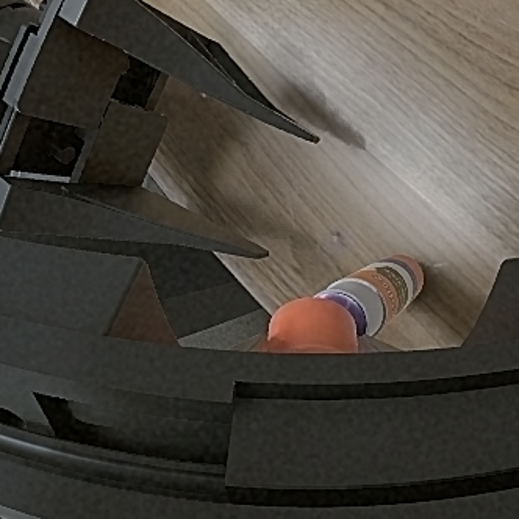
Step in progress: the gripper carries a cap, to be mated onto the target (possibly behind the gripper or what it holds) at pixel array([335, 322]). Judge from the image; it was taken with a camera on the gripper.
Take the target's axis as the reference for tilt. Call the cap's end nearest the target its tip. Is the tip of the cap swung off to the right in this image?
No.
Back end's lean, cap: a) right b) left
a
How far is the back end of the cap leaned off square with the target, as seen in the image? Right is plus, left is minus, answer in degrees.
20°
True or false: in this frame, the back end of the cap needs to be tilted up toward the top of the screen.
True
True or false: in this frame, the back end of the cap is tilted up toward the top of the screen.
False
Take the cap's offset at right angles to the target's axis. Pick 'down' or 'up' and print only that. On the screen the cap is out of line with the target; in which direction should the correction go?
down
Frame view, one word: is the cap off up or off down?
up
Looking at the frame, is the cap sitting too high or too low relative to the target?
Too high
